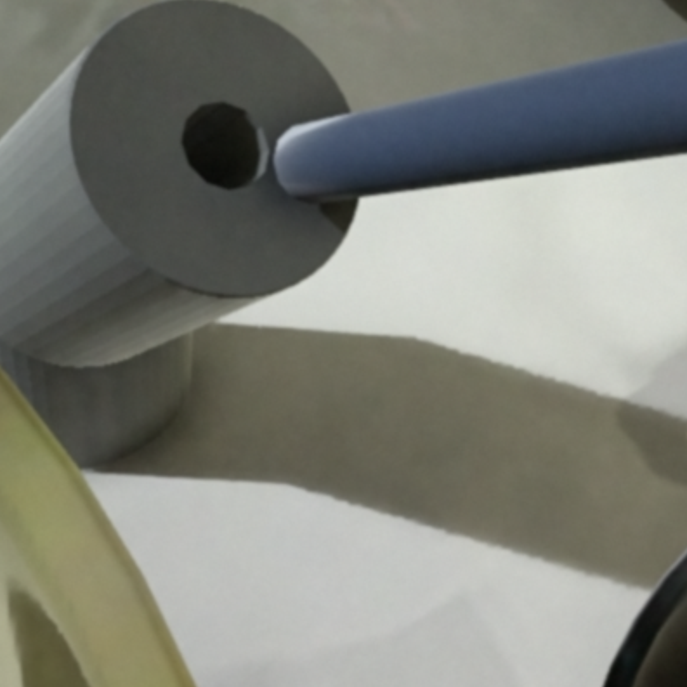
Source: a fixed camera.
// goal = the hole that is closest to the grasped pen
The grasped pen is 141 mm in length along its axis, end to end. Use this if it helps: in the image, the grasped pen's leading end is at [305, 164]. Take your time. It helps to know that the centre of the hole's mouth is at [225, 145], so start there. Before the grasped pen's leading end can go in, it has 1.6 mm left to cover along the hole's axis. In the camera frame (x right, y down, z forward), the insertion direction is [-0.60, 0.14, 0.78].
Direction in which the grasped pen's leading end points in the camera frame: [-0.67, -0.02, 0.74]
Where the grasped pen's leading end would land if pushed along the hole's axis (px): [299, 168]
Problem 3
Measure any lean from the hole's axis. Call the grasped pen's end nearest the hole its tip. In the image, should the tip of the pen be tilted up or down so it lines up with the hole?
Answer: down
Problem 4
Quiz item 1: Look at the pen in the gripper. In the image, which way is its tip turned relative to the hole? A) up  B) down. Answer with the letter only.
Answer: A
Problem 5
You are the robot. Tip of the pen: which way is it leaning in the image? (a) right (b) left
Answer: b
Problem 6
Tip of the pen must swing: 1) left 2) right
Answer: 2
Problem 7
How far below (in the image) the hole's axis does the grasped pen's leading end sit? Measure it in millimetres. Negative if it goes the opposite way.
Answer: +0.9
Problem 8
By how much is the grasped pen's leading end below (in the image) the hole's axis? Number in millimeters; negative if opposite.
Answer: +0.9
